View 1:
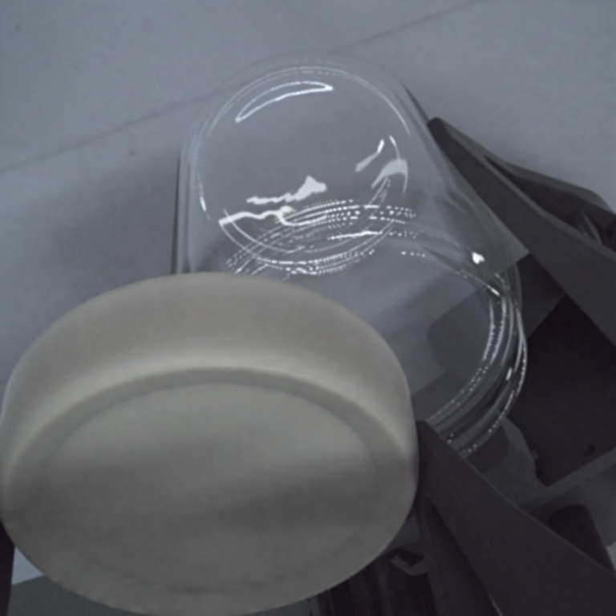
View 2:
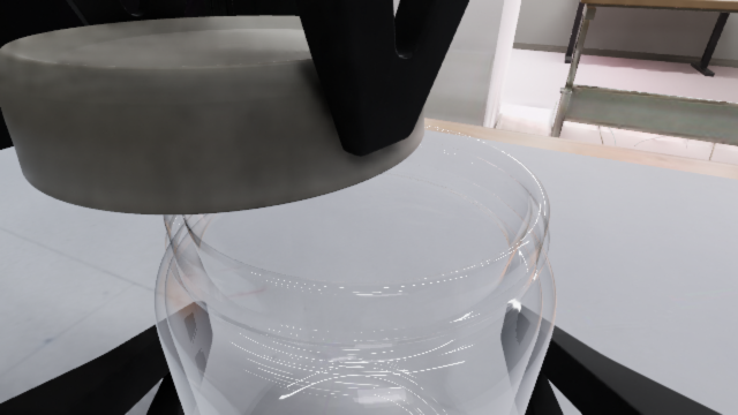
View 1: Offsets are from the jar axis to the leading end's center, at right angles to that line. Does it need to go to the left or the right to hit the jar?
right

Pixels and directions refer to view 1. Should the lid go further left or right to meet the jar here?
right

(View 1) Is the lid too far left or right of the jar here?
left

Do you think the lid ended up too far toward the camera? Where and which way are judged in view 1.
No

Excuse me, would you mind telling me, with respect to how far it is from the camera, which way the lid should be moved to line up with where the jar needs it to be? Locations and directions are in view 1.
Nearer the camera
